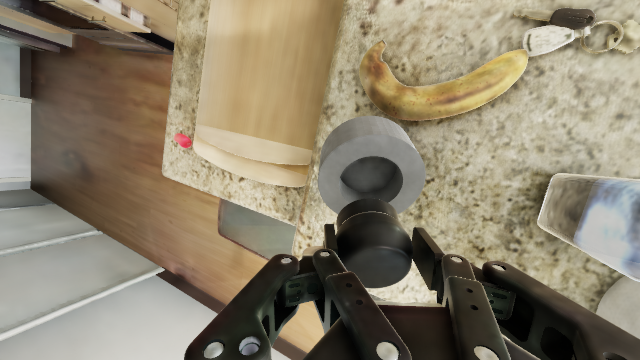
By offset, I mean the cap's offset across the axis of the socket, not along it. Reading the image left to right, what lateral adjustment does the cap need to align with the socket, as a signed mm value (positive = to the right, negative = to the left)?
+8.5 mm
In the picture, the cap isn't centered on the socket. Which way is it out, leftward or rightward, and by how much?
Leftward, 8.5 mm
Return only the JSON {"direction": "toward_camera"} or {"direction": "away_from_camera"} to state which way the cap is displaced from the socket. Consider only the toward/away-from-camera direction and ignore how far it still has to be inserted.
{"direction": "away_from_camera"}
